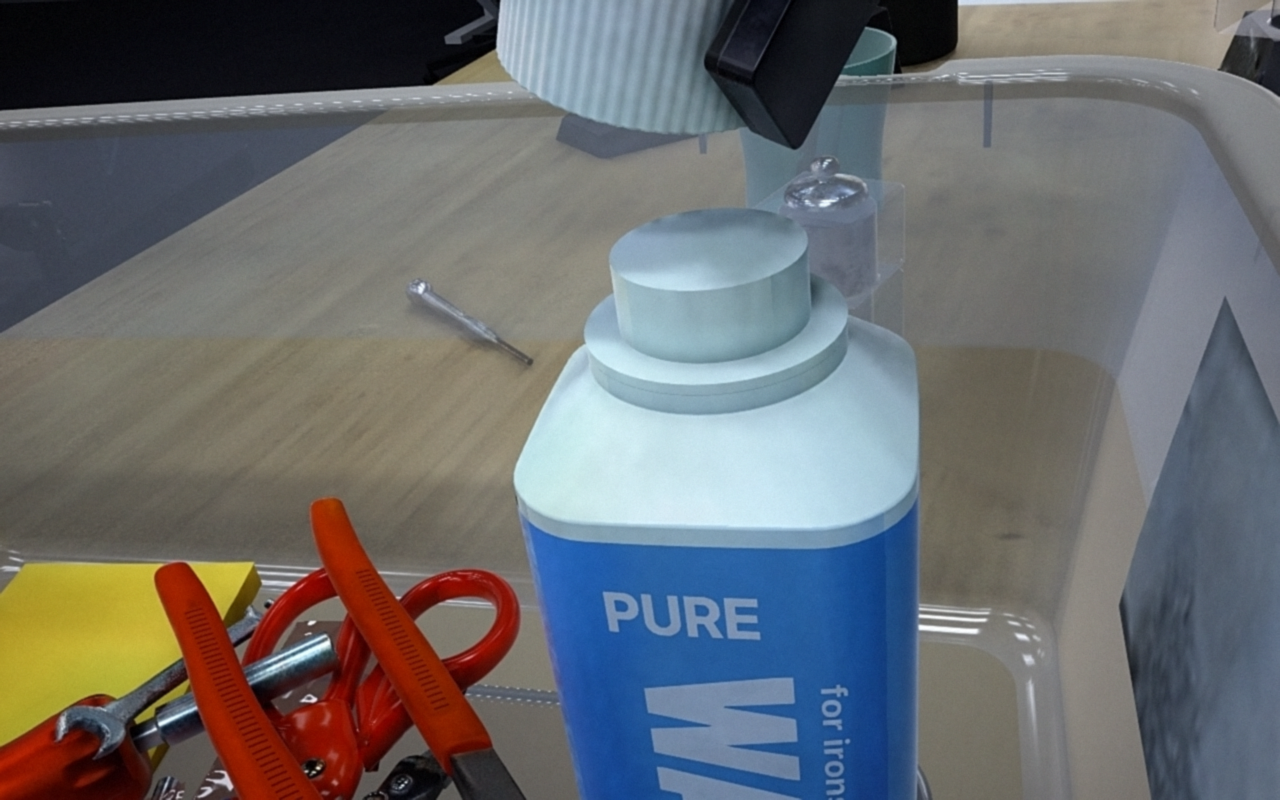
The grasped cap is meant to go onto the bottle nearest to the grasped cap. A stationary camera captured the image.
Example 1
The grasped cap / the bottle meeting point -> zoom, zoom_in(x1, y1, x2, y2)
zoom_in(450, 0, 940, 490)
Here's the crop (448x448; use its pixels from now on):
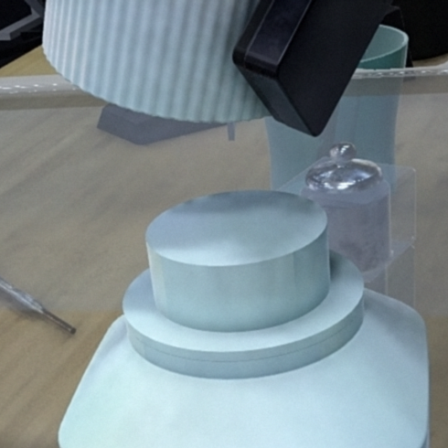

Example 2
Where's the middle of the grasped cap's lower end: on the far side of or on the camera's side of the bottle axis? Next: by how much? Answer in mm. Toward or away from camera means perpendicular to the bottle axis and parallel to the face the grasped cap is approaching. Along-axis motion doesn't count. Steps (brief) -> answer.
Lower end at (175, 61), bottle at (235, 225)
Gap along the axis ≈ 22.7 mm
Pushed straight on, it lands at (191, 199)
Its miss has a component of 30.2 px away from the camera
Scale that way ≈ 2.45 px/mm
Offset = 30.2 / 2.45 = 12.3 mm
Final answer: far side, 12.3 mm

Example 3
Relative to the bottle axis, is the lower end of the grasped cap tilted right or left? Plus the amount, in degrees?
left, 15 degrees

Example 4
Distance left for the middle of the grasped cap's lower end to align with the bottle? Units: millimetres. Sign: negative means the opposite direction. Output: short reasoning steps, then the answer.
Lower end at (175, 61), bottle at (235, 225)
Gap along the axis ≈ 22.7 mm
Pushed straight on, it lands at (191, 199)
Its miss has a component of 40.9 px left
Scale that way ≈ 6.29 px/mm
Offset = 40.9 / 6.29 = 6.5 mm
Final answer: -6.5

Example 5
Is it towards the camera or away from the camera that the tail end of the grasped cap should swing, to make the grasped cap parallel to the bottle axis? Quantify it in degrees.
away, 9 degrees

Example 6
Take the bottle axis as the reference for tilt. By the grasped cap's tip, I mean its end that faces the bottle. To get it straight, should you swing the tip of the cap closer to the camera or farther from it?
closer
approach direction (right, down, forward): [0.12, 0.85, 0.51]
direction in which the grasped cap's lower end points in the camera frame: [-0.15, 0.77, 0.62]
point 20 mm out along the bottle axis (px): (223, 97)
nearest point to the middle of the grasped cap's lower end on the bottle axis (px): (221, 78)
